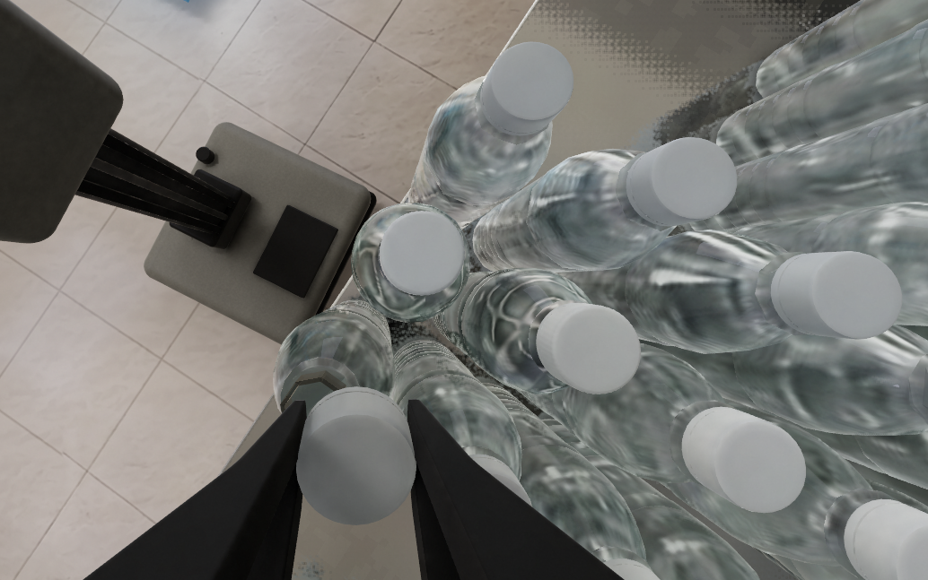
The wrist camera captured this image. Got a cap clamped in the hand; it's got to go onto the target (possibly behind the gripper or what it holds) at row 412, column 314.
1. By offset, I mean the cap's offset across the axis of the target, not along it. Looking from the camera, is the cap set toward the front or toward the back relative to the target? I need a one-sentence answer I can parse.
It is set toward the front.

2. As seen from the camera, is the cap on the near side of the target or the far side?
near

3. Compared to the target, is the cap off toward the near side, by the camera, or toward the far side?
Toward the near side, 7.0 mm.

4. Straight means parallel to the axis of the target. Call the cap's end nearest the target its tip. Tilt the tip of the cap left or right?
Right

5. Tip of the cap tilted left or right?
Left

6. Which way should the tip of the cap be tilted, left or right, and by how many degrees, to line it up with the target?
Right, 7 degrees

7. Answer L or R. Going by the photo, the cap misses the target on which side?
R

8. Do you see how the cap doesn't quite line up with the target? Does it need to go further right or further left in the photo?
It needs to go further left.

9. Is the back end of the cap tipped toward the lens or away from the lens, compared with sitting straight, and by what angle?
Away from the lens, 9°

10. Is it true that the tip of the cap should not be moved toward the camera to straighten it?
Yes

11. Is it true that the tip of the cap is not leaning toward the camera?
No
